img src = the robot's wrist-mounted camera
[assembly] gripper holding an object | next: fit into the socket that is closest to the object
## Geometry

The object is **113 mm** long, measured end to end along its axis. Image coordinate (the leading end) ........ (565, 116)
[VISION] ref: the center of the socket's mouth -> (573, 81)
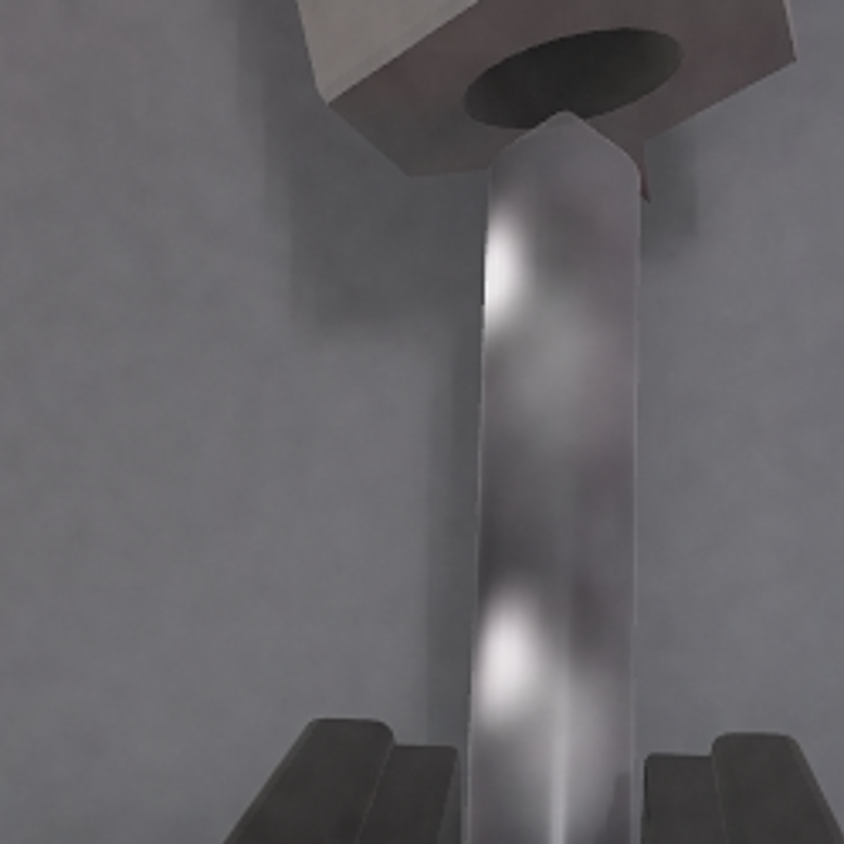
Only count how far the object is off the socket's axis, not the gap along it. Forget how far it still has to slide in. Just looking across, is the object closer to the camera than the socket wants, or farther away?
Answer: farther away

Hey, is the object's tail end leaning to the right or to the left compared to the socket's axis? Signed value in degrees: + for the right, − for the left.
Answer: -12

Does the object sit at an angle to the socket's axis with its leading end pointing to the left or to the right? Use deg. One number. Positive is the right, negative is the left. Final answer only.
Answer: 12

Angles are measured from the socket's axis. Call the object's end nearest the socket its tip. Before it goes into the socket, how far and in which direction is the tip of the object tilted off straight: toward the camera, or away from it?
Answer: 14° away from the camera
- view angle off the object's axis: 57°
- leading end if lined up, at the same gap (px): (575, 92)
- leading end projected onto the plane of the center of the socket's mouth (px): (563, 105)
